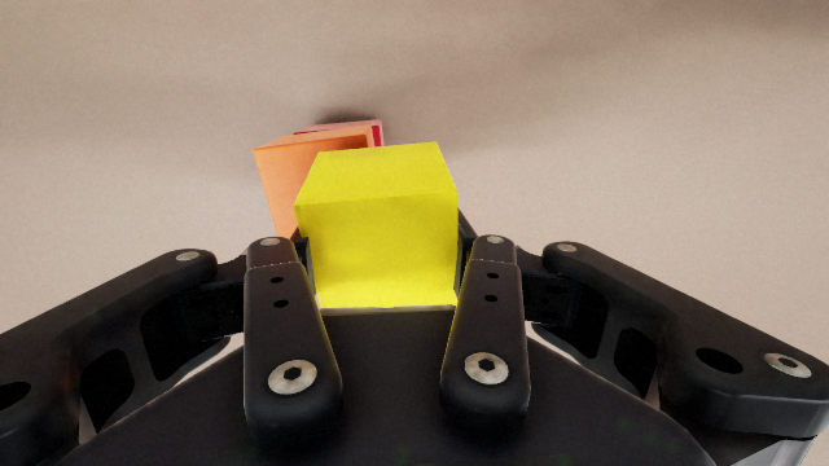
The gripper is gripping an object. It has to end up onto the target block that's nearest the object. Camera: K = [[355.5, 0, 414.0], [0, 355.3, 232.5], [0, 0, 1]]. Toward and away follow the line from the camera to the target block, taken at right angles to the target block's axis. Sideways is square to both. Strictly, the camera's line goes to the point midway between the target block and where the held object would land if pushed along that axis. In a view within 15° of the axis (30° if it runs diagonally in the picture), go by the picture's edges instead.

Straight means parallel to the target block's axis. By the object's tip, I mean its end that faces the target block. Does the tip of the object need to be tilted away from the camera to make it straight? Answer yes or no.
yes

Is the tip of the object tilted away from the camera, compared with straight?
No

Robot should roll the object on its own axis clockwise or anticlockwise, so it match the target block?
anticlockwise

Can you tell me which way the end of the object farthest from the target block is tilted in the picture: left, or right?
Right

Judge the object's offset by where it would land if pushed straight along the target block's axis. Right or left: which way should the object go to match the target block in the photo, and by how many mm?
Left, 26.7 mm

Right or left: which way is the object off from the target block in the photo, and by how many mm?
Right, 26.7 mm

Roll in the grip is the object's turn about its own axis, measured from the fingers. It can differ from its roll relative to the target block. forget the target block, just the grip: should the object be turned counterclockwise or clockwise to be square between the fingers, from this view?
clockwise

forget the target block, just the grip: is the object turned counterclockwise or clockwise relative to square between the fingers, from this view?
counterclockwise
